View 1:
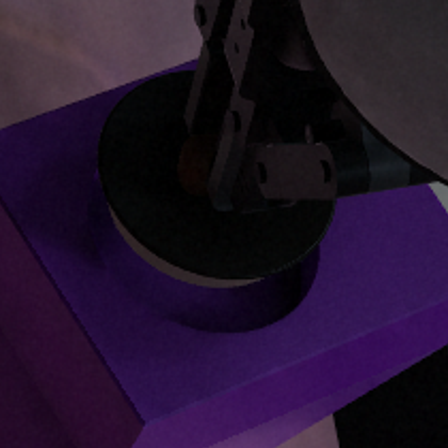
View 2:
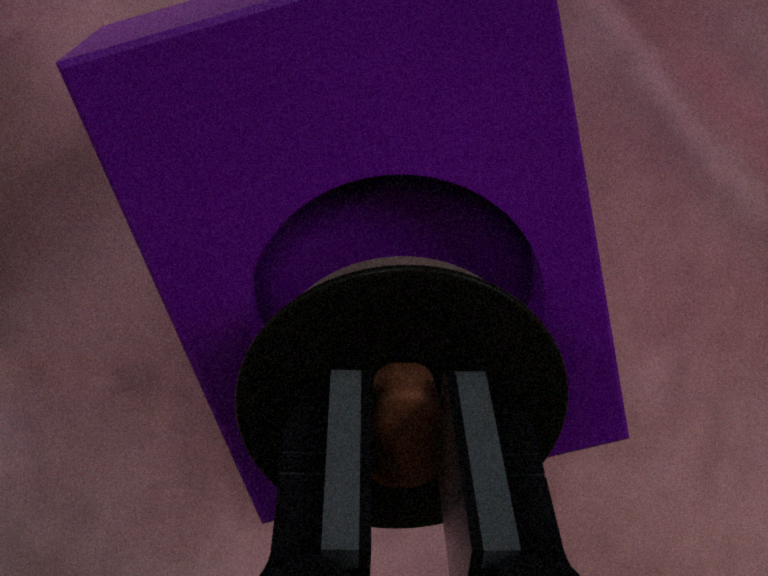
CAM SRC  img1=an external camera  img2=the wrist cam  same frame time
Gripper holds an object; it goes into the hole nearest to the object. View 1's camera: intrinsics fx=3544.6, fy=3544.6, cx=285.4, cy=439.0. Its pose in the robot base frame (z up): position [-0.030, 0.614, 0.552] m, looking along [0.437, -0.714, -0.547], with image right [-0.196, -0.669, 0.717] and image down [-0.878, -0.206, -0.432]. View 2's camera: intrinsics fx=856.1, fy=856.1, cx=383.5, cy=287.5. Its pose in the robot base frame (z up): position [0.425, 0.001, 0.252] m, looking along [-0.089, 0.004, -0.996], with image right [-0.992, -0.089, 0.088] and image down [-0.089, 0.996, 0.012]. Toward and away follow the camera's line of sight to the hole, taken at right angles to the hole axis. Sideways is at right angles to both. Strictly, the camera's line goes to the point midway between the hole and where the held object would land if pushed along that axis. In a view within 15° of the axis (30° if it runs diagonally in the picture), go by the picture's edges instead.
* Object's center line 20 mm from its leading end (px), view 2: [404, 435]
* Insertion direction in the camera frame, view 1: [-0.33, 0.48, 0.81]
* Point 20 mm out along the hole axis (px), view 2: [402, 369]
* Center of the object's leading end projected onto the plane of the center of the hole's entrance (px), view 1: [188, 228]
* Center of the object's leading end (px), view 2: [399, 366]
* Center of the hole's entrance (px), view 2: [397, 315]
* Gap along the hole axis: 12.5 mm

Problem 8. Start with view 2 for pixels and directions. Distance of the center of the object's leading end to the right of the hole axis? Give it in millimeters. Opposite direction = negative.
-0.6

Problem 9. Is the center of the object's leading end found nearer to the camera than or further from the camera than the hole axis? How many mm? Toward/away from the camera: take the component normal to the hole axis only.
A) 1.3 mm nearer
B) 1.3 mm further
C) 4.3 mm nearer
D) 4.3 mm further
D
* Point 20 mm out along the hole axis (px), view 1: [230, 184]
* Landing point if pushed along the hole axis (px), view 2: [395, 333]

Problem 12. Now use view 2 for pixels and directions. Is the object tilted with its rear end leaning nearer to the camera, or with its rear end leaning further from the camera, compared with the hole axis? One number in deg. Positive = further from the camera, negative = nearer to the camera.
+4

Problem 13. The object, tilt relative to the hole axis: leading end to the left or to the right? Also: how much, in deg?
Right, 1 deg

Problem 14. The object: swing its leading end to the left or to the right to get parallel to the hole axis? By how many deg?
Left, 1 deg
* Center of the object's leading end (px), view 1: [204, 201]
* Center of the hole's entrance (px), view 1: [204, 227]

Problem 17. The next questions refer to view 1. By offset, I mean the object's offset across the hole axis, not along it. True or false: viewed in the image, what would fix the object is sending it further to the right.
True

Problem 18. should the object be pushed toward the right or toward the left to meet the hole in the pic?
toward the right
